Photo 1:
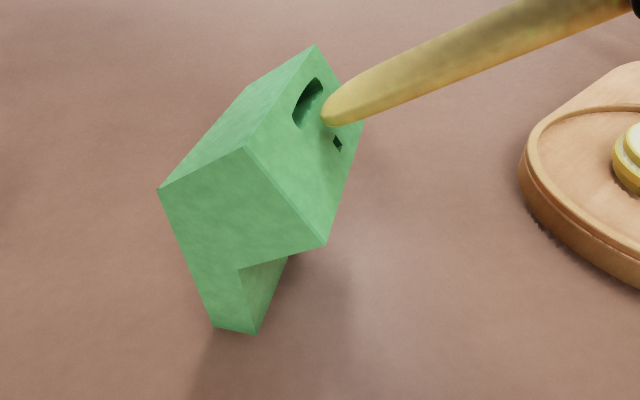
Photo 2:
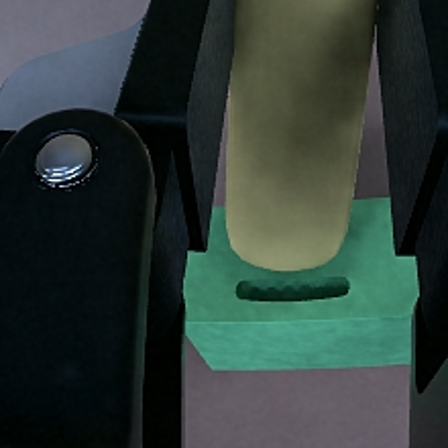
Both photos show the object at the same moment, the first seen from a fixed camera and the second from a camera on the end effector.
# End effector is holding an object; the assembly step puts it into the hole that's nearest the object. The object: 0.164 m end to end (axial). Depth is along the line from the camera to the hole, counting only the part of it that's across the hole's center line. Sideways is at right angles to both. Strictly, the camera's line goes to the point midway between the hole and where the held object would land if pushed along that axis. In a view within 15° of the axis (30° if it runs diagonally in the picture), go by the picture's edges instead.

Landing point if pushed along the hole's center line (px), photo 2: (285, 271)
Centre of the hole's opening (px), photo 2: (291, 290)
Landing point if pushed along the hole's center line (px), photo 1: (319, 111)
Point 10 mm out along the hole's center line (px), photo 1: (338, 84)
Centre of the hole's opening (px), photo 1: (308, 100)
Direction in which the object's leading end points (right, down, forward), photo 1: [-0.73, 0.17, 0.66]
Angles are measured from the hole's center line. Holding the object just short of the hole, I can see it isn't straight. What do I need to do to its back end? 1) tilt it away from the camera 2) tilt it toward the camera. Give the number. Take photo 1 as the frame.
1
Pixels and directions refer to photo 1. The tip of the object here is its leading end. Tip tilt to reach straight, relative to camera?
11° toward the camera.
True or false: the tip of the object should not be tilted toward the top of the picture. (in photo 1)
True
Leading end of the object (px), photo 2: (283, 266)
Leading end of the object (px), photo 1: (326, 107)
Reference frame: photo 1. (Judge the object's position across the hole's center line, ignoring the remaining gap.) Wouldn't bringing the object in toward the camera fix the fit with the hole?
Yes
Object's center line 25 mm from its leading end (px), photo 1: (403, 74)
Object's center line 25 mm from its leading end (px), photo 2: (288, 205)
